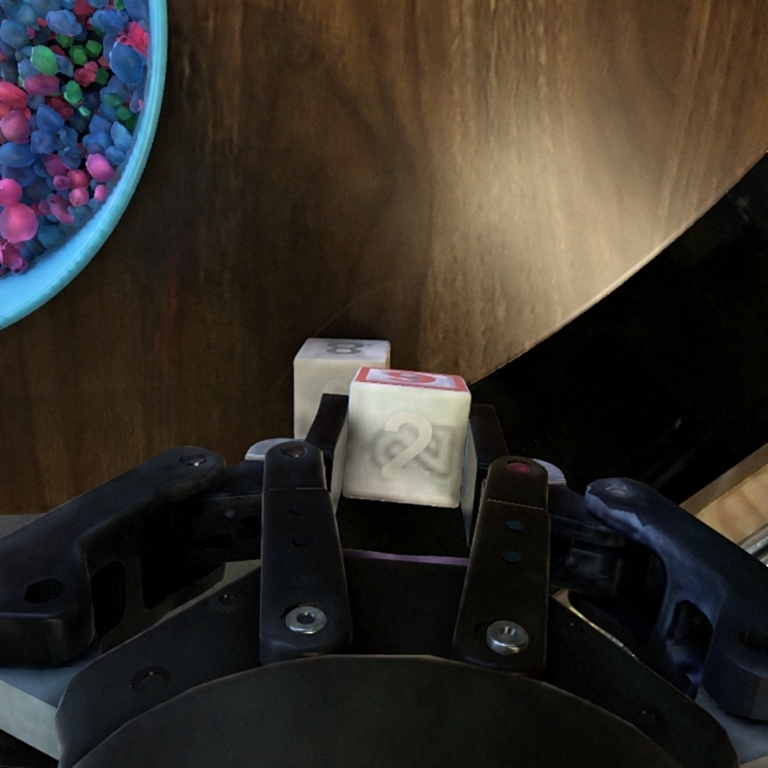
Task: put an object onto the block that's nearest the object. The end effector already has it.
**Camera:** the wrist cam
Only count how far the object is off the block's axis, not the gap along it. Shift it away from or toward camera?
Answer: Away
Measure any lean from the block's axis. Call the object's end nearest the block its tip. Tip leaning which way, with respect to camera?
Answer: Away from the camera.
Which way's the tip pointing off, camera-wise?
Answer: Away from the camera.
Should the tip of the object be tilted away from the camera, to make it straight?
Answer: No
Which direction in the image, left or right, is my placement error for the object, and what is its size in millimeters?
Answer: Right, 20.8 mm
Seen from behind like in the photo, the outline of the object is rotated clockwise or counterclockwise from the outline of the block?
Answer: clockwise
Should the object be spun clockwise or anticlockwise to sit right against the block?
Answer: anticlockwise
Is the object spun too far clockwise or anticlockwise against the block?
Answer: clockwise
